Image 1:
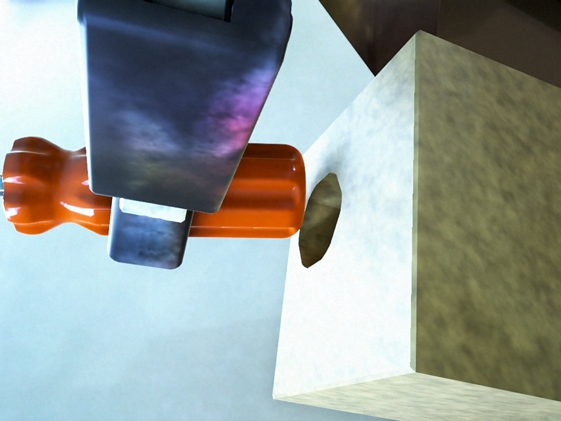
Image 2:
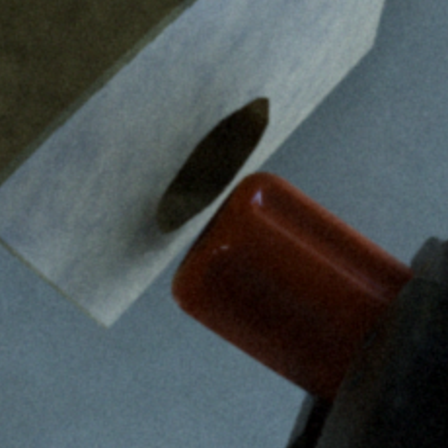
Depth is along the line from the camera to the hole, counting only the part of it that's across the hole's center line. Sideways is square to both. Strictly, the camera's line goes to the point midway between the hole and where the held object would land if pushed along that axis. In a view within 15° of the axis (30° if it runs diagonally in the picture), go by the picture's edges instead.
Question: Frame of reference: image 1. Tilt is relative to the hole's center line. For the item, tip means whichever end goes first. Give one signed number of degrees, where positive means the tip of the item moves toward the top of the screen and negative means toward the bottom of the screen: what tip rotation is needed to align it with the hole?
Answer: -15
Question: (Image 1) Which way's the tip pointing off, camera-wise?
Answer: Toward the camera.
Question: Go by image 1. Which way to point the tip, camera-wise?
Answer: Away from the camera.
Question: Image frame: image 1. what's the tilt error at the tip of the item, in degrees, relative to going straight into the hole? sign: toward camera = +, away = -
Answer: +10°
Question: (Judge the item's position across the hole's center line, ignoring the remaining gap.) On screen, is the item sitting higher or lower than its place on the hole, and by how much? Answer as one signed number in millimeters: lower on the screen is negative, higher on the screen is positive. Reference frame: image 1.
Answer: +7.0 mm
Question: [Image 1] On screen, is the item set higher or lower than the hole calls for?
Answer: higher
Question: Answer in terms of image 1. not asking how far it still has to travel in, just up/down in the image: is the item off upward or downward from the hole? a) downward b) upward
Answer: b
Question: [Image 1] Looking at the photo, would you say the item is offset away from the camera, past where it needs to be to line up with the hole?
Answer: Yes
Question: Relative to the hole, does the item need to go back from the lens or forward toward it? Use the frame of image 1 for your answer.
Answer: Forward toward the lens, 5.7 mm.
